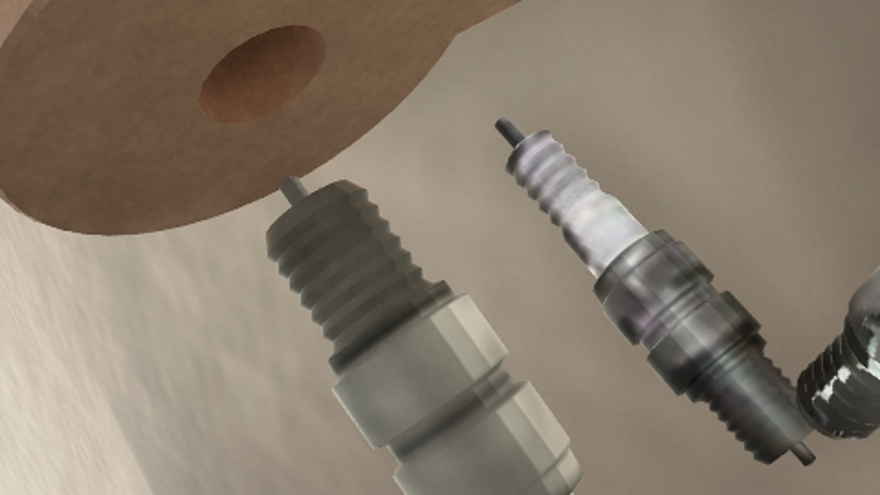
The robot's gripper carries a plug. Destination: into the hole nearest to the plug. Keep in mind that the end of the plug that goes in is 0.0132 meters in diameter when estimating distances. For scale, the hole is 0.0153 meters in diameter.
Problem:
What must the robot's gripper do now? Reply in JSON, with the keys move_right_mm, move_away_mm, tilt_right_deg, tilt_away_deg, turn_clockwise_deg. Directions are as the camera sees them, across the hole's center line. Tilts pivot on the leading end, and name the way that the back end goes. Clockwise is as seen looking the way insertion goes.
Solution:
{"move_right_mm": 4.1, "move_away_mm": -4.2, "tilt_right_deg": -3, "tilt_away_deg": -9, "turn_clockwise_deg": 0}
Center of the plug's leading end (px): (285, 178)
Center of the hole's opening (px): (264, 76)
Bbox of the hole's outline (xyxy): [198, 25, 326, 123]
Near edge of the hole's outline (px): (243, 41)
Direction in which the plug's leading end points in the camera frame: [-0.58, -0.82, 0.00]
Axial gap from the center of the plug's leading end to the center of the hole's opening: 9.3 mm
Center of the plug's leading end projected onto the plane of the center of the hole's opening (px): (243, 112)
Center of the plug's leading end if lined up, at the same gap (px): (308, 145)
